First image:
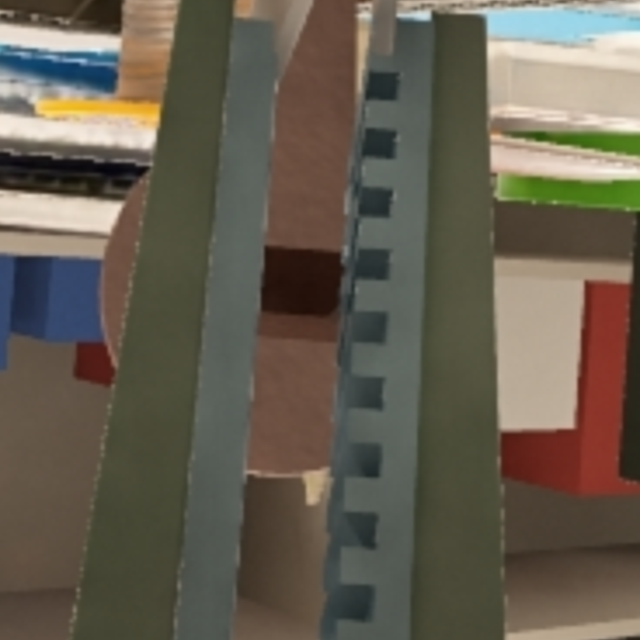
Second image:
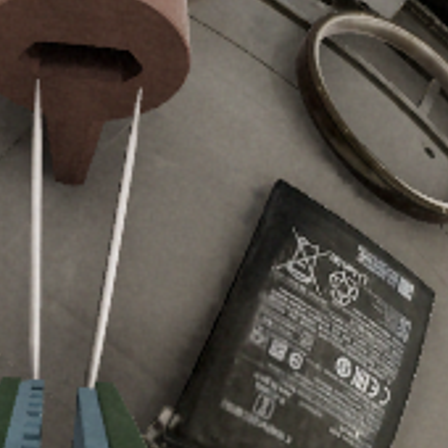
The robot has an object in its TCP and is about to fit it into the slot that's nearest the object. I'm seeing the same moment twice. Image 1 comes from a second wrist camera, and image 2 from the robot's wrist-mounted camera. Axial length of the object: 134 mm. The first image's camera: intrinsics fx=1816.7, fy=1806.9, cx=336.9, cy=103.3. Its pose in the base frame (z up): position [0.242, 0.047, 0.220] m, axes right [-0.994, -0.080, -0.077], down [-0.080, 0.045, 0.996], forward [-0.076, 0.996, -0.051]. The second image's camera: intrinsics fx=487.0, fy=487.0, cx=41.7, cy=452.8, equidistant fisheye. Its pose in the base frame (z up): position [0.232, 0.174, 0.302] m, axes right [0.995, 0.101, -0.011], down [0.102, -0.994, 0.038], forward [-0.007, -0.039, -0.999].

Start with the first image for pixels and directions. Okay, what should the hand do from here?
Tilt the object's rear end 16° down in the image, pivoting on its leading end. Move the object 0.2 cm right and 0.3 cm down in the image. Then push it straight in.
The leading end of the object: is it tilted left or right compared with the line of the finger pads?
Left
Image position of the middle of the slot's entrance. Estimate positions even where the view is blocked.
(284, 293)
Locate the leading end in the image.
(269, 268)
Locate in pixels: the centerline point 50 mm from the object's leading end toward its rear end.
(304, 129)
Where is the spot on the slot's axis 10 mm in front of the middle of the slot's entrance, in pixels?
(289, 298)
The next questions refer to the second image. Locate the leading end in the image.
(89, 83)
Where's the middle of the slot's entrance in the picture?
(80, 62)
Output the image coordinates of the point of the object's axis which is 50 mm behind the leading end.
(65, 342)
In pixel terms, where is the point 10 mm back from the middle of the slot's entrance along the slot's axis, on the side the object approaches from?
(76, 100)
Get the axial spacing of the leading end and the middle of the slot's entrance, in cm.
0.3 cm
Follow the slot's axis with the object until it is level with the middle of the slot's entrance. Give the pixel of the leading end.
(90, 72)
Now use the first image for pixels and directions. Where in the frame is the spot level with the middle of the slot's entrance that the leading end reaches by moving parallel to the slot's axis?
(268, 267)
